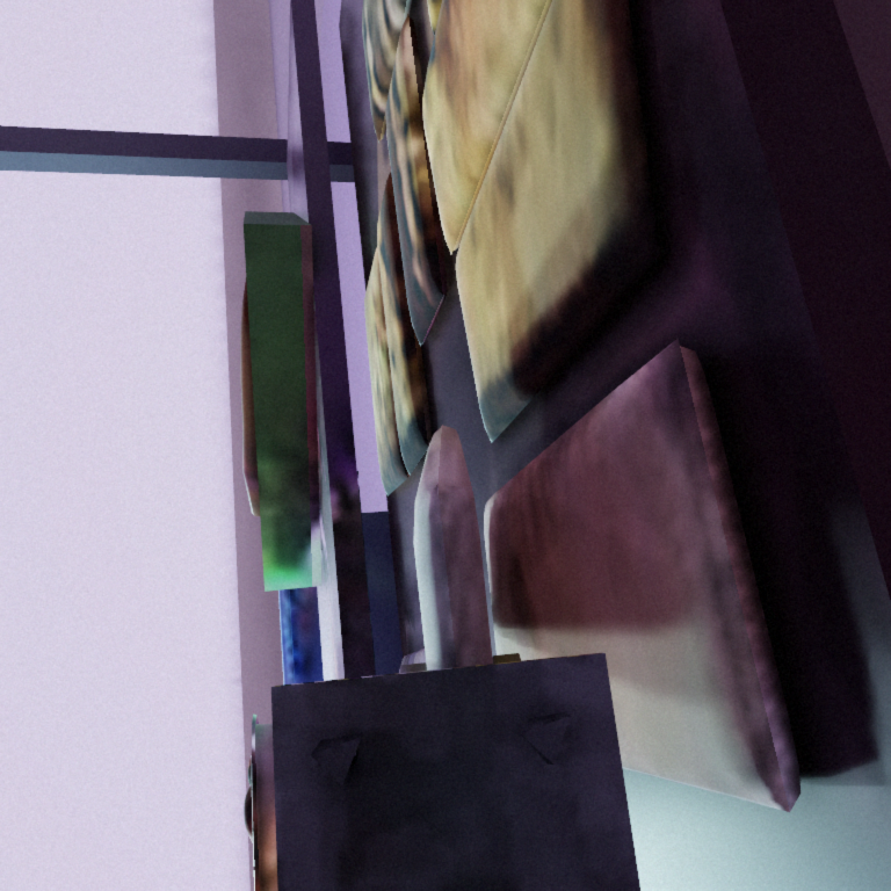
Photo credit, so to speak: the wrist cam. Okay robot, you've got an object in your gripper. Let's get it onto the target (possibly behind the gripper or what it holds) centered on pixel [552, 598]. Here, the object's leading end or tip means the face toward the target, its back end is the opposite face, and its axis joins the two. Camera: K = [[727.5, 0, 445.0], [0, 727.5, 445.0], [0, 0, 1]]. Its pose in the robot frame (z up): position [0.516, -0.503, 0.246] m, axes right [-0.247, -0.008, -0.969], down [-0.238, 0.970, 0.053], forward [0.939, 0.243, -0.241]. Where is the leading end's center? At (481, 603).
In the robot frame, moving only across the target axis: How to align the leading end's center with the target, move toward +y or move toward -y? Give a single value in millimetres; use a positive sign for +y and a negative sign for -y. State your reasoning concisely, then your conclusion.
Move toward the bottom of the picture ≈ 0.6 mm, along [-0.46, 0.89, 0.00]
Move away from the viewer ≈ 8.2 mm, along [0.89, 0.46, 0.00]
y: 0.6 × 0.89 + 8.2 × 0.46 = 4.3 mm
So: 4.3
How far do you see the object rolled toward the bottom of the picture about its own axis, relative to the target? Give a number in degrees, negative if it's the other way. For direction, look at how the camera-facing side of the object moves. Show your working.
Across its leading end, its midline runs from (465, 447) to (497, 754)
Matched to the target, that would run from (465, 452) to (500, 774)
So it's rolled about 21° toward the bottom of the picture
So: 21
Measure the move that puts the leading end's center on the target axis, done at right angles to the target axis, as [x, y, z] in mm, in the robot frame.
[7.0, 4.3, 0.0]
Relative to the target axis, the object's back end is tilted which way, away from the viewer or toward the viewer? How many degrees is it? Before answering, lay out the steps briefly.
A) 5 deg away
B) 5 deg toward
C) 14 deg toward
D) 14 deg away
Leading end at (481, 603)
10 mm back along its center line: (447, 607)
If it were straight, that would be at (448, 607)
The difference has a component of 2.0 px away from the viewer
At about 0.79 px/mm, that's 2.0 / 0.79 = 2.5 mm
Its back end leans asin(2.5 / 10) = 14° that way, so its leading end points toward the viewer
So: D
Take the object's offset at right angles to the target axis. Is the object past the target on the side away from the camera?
No
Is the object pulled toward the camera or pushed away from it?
pulled
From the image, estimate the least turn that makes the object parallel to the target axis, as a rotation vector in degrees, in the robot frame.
[6, -13, 0]
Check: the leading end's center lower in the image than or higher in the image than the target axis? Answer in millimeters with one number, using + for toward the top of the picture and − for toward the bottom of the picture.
0.6
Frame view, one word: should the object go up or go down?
down
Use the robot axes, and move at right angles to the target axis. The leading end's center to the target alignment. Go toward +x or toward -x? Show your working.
Move toward the bottom of the picture ≈ 0.6 mm, along [-0.46, 0.89, 0.00]
Move away from the viewer ≈ 8.2 mm, along [0.89, 0.46, 0.00]
x: 0.6 × -0.46 + 8.2 × 0.89 = 7.0 mm
So: +x
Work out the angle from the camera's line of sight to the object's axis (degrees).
89
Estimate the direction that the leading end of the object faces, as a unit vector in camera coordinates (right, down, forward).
[0.99, -0.10, -0.01]
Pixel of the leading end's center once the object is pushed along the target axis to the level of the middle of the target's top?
(561, 595)
